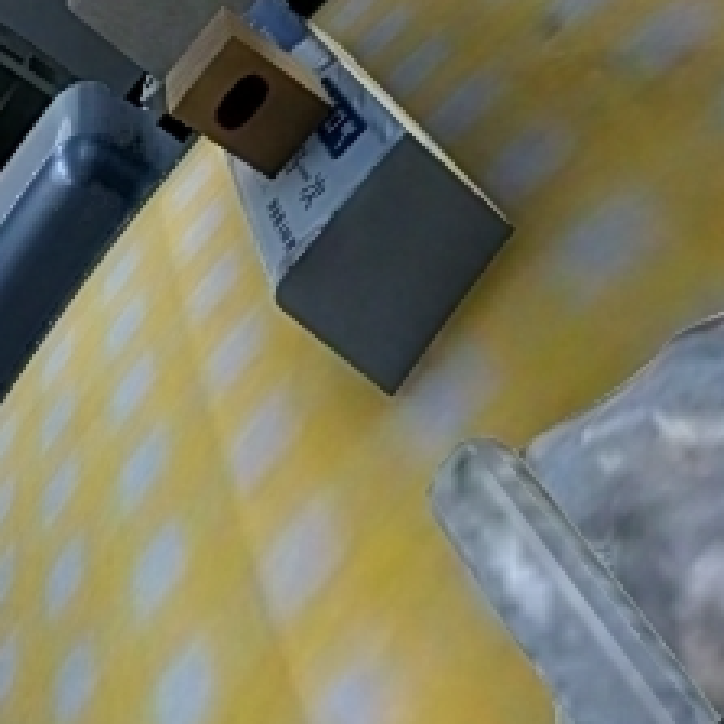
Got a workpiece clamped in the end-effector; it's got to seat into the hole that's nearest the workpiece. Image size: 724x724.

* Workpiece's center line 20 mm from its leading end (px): [525, 559]

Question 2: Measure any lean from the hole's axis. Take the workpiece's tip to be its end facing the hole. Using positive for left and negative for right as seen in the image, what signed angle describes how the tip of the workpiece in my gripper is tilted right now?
7°
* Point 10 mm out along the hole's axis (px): [245, 113]
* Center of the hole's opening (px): [242, 102]
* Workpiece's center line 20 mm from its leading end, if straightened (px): [500, 549]

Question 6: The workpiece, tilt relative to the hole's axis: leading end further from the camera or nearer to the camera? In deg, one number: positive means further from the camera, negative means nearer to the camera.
-12
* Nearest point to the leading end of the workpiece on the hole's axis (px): [380, 485]
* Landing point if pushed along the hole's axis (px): [280, 86]

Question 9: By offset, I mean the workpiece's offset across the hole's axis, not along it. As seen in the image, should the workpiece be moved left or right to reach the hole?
Left
